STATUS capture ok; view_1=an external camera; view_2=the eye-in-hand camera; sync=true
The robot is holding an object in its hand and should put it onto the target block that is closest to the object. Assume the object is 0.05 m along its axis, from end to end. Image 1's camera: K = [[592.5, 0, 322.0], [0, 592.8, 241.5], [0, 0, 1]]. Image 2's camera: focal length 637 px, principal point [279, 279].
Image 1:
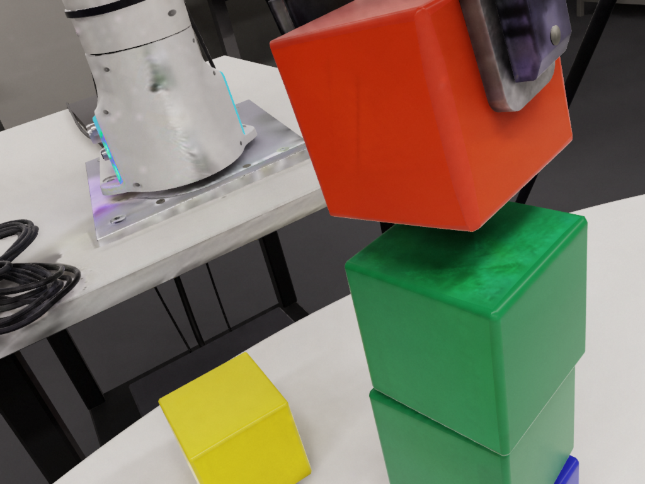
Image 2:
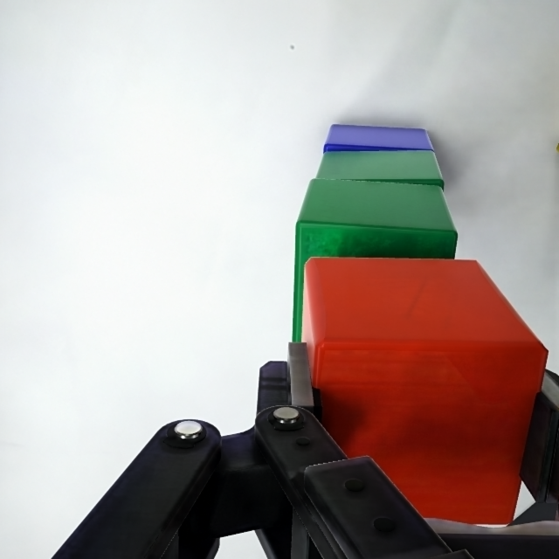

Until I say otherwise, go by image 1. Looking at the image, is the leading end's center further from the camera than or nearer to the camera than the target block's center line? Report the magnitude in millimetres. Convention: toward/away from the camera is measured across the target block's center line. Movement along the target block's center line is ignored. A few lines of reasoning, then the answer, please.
Image 1: leading end at [448, 180], target block at [462, 239]
Image 2: leading end at [385, 334], target block at [370, 300]
Let g be the gap along the axis, d the offset away from image 1's camera, and s the offset to the right in image 1
s ≈ -2.1 mm
In image 1 it looks 16.5 mm out along the axis: 0.85 g + 0.53 d = 16.5
In image 2 it looks 4.6 mm across the axis (right is positive): 0.53 d - 0.85 s = 4.6
Solving: g = 16.1 mm, d = 5.3 mm
So: 5.3 mm further
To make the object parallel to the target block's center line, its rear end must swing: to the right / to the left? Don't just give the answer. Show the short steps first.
Leading end at [448, 180]
30 mm back along its center line: [419, 74]
If it were straight, that would be at [435, 72]
The difference has a component of 15.7 px to the left
At about 4.07 px/mm, that's 15.7 / 4.07 = 3.9 mm
Its rear end leans asin(3.9 / 30) = 7° that way, so its leading end points to the right
So: Right
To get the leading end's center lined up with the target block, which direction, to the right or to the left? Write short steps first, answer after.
Leading end at [448, 180], target block at [462, 239]
Gap along the axis ≈ 16.1 mm
Pushed straight on, it lands at [453, 230]
Its miss has a component of 7.6 px to the left
Scale that way ≈ 3.62 px/mm
Offset = 7.6 / 3.62 = 2.1 mm
So: Right
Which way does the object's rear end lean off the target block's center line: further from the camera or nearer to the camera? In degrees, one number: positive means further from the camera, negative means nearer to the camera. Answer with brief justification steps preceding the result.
If it were straight, the object would be seen about 64° from end-on
It's seen about 67° from end-on
Its rear end leans 67 - 64 = 3° further from the camera, so its leading end points nearer to the camera
So: 3
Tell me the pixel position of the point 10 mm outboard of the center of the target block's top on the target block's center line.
[459, 208]
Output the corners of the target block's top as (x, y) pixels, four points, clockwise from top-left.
[340, 262], [440, 185], [589, 214], [494, 316]
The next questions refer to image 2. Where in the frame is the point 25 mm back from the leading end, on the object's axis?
[401, 379]
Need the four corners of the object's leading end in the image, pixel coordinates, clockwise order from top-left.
[304, 254], [481, 258], [457, 406], [298, 403]
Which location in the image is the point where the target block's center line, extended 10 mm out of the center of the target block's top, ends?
[369, 314]
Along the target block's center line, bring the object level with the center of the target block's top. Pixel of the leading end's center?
[384, 309]
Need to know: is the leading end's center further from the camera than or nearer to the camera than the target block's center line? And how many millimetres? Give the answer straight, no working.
3.5 mm further
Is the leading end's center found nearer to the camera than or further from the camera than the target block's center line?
Further
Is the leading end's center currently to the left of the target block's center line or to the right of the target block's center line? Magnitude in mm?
4.5 mm right
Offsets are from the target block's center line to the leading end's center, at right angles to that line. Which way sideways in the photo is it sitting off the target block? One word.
right
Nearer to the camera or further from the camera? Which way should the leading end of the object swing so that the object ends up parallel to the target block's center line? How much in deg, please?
1 deg nearer
